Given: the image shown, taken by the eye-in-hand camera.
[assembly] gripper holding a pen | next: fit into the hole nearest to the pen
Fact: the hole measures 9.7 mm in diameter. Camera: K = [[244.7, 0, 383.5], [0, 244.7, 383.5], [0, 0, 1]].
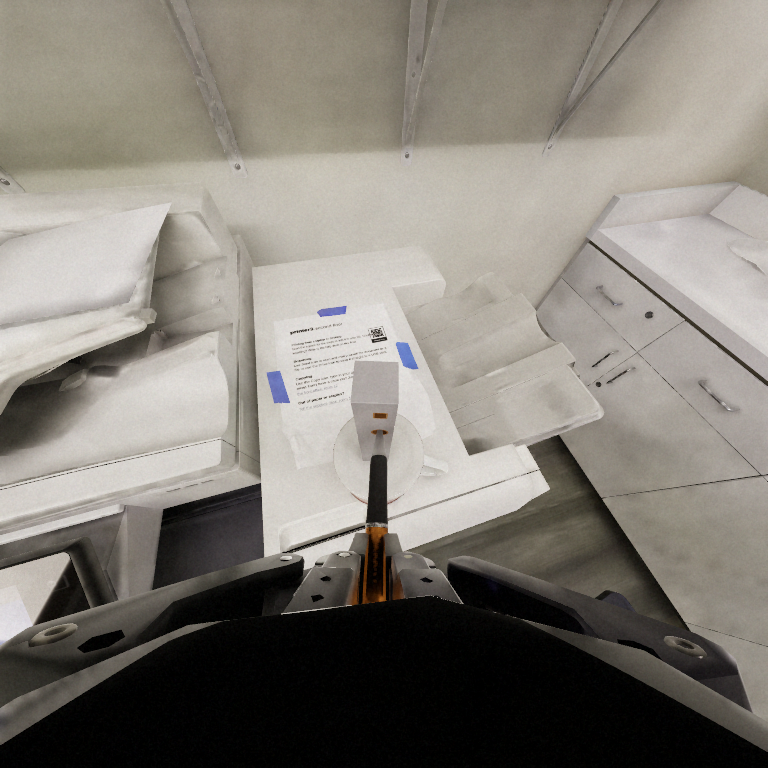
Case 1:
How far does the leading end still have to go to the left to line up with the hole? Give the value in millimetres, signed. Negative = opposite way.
0.0

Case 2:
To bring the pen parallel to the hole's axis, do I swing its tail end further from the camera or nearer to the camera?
further

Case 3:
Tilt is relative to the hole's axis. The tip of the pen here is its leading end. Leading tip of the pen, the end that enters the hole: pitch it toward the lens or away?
Toward the lens

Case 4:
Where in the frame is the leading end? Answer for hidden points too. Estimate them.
(379, 430)

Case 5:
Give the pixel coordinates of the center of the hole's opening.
(379, 432)

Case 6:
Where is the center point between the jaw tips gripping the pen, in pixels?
(375, 557)

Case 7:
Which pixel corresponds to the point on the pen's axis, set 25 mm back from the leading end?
(378, 468)

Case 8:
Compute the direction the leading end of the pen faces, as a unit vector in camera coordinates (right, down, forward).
[0.02, -0.80, 0.60]

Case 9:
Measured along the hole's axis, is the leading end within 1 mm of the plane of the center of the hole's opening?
yes

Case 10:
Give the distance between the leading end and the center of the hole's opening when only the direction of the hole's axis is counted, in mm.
0.3

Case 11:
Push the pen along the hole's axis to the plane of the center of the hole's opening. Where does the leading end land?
(379, 430)
